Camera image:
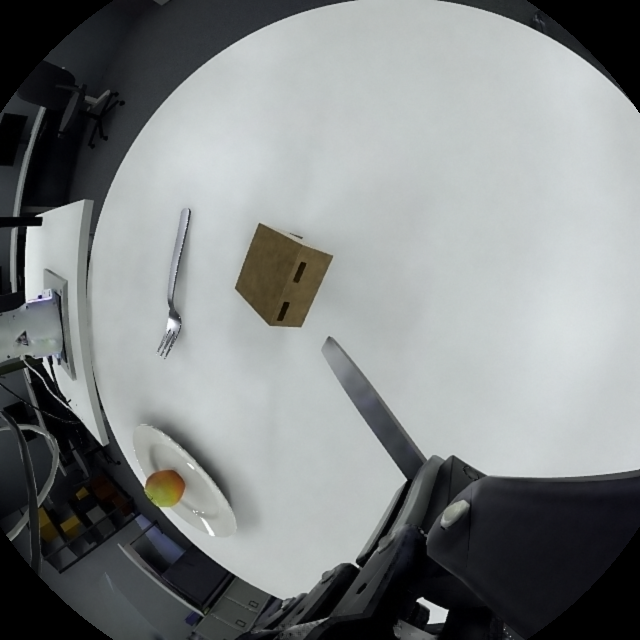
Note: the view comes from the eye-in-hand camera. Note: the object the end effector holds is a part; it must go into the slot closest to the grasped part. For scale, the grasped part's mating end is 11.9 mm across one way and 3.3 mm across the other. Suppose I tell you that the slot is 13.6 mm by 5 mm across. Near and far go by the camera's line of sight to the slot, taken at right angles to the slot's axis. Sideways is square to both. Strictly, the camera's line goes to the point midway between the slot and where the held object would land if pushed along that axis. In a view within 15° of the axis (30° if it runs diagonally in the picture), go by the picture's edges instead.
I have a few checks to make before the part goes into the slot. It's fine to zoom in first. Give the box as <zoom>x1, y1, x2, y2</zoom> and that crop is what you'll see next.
<zoom>230, 260, 410, 440</zoom>
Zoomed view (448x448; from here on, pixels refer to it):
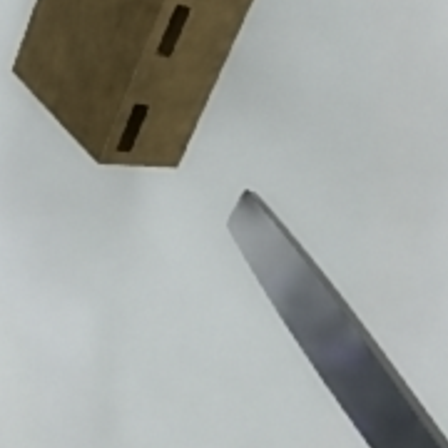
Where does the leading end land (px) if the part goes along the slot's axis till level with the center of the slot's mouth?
(155, 133)
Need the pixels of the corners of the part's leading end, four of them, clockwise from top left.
(244, 187), (256, 191), (236, 228), (224, 225)
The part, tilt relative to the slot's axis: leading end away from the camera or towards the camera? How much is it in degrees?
20 degrees away
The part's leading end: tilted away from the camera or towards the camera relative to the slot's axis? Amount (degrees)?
20 degrees away
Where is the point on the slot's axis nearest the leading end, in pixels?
(217, 205)
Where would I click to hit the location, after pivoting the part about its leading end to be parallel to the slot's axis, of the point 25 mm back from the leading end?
(316, 274)
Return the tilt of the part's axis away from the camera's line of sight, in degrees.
38
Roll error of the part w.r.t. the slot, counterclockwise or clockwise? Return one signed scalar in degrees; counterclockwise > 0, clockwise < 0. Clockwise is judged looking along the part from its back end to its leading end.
-4
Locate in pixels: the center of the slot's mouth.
(132, 128)
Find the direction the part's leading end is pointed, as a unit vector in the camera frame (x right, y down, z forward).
[-0.34, -0.43, 0.84]
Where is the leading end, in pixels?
(240, 208)
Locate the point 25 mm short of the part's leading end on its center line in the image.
(285, 271)
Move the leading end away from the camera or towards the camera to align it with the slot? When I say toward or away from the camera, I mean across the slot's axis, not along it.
Towards
